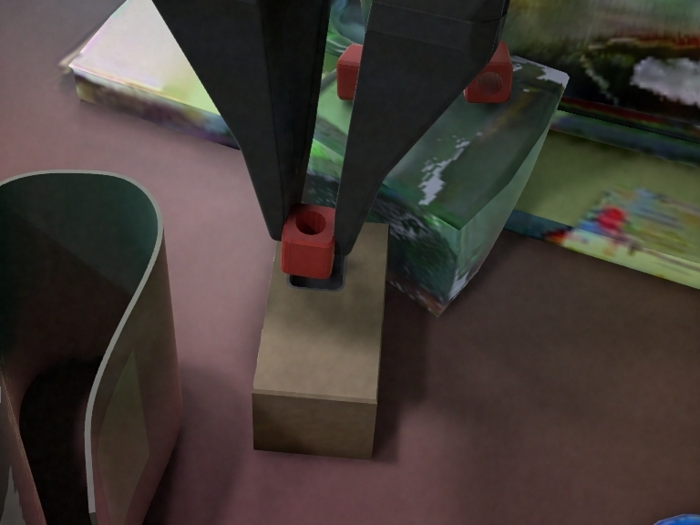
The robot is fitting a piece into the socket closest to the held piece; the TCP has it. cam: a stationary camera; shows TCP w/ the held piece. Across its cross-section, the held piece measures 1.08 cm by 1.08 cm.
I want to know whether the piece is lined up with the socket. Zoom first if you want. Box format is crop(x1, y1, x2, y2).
crop(230, 170, 370, 310)
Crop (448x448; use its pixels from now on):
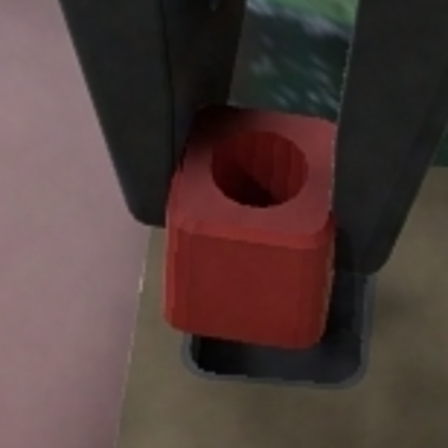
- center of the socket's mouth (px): [280, 314]
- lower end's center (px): [250, 282]
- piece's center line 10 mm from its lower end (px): [257, 188]
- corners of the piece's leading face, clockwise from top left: [183, 208], [340, 231], [319, 358], [157, 335]
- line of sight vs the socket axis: 42°
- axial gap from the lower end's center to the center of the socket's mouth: 4.8 mm
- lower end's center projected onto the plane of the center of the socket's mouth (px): [249, 330]
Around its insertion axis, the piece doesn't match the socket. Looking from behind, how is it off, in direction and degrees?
Clockwise by 2°
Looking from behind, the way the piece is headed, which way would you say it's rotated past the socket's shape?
Clockwise.
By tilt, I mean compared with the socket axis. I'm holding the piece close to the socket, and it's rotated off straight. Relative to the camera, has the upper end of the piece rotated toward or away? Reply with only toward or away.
toward
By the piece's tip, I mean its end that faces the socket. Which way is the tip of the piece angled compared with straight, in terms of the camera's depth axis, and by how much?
Away from the camera, 5°
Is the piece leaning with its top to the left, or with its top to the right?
Top to the right
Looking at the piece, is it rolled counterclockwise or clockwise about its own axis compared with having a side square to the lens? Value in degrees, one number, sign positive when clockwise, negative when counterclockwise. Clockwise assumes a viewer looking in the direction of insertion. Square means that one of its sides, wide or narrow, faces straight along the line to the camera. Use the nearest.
5
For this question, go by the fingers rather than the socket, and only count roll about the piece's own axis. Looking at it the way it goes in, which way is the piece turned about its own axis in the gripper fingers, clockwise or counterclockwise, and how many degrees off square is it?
6° counterclockwise
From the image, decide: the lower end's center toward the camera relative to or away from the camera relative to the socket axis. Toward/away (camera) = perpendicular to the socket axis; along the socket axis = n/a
toward
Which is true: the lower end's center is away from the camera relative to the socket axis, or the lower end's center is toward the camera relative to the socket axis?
toward
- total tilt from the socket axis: 5°
